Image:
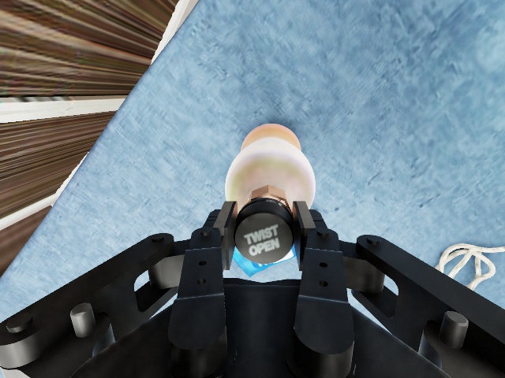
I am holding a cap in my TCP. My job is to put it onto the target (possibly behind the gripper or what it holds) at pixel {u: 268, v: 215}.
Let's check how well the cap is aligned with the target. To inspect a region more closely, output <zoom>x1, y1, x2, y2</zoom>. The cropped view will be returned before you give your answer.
<zoom>200, 170, 320, 290</zoom>
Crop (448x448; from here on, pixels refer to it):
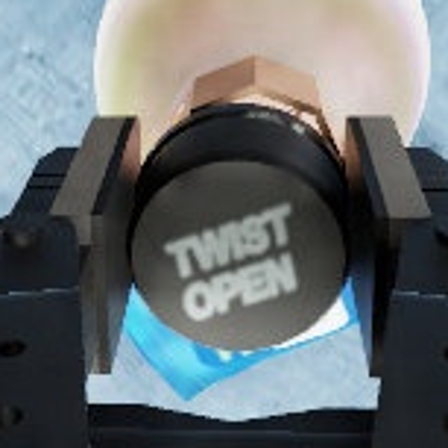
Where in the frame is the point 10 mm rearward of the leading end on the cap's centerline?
(241, 235)
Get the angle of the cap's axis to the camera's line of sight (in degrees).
26°
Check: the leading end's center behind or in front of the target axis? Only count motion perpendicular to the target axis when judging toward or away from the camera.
behind
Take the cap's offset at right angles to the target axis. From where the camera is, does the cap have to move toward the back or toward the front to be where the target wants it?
front
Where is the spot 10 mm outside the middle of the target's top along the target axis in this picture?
(256, 199)
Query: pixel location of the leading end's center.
(242, 204)
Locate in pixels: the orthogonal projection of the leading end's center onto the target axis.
(256, 175)
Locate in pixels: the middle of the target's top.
(256, 169)
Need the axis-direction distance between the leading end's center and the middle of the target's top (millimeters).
2 mm
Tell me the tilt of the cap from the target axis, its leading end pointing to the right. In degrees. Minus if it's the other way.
0
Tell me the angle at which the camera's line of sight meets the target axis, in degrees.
25°
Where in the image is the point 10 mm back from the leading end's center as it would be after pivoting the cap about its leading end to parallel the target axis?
(241, 236)
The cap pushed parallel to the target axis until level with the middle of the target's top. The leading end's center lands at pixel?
(242, 198)
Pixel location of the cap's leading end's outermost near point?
(242, 102)
